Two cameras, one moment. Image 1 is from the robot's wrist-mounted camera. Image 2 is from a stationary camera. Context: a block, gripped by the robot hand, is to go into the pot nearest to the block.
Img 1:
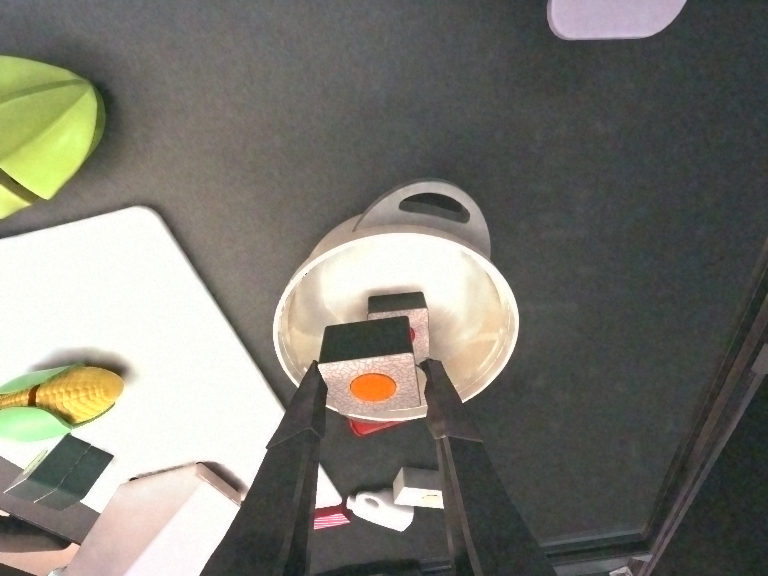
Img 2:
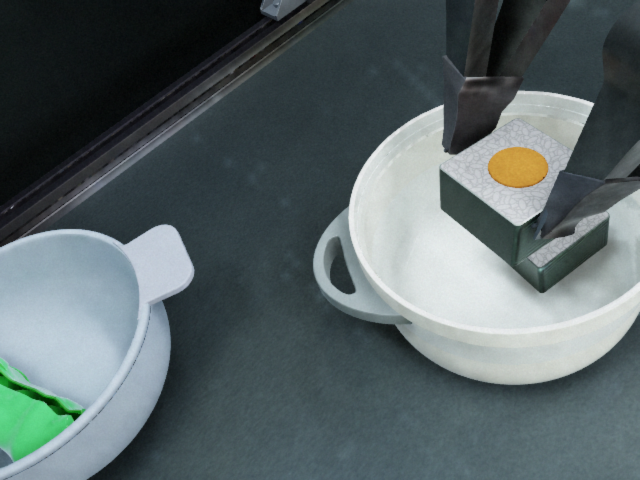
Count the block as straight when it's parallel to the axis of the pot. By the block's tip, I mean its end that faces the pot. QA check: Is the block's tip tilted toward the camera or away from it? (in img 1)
The tip is tilted 6° toward the camera.

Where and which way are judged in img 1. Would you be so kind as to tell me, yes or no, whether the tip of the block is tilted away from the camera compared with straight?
No

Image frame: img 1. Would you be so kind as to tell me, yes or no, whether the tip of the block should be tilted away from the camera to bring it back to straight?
Yes

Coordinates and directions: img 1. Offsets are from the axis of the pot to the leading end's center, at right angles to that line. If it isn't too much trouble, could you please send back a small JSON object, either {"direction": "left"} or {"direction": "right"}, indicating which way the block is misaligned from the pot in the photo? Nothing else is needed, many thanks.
{"direction": "left"}

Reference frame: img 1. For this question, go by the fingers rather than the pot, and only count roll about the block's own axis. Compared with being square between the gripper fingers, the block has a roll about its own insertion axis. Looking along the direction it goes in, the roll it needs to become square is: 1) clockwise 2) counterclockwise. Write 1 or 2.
1

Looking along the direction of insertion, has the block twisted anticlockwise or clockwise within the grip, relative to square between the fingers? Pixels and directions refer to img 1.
anticlockwise

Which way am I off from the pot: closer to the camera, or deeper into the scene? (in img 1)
Closer to the camera.
